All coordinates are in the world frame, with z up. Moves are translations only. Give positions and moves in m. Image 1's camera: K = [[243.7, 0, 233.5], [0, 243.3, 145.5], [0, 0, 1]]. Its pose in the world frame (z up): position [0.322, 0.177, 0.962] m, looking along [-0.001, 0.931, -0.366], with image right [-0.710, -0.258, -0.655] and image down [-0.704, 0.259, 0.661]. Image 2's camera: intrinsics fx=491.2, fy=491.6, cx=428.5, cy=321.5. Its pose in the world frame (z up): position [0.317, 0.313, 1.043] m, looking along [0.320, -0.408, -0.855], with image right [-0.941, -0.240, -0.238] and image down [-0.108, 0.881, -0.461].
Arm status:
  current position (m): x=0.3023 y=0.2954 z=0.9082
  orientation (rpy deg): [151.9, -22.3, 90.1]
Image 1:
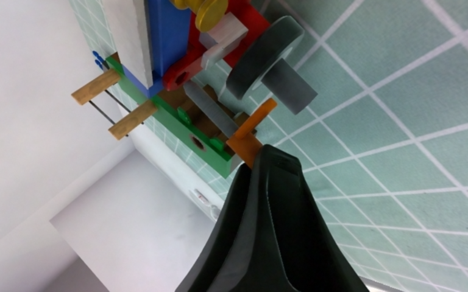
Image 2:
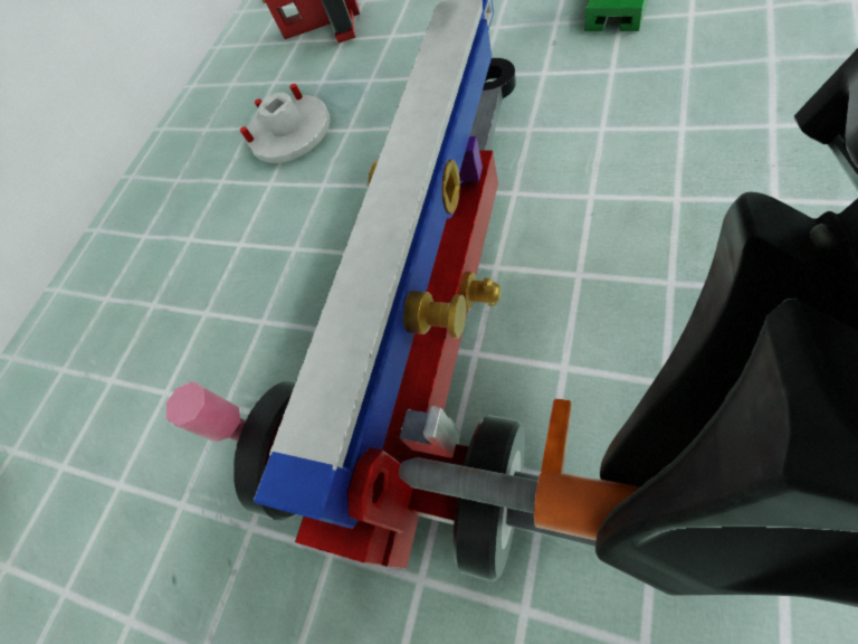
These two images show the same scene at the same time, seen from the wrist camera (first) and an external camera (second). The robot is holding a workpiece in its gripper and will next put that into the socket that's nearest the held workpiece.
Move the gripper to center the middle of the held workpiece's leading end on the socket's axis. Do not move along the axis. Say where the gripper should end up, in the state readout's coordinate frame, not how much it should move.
x=0.3023 y=0.3010 z=0.9057

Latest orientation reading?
[151.9, -22.3, 90.1]
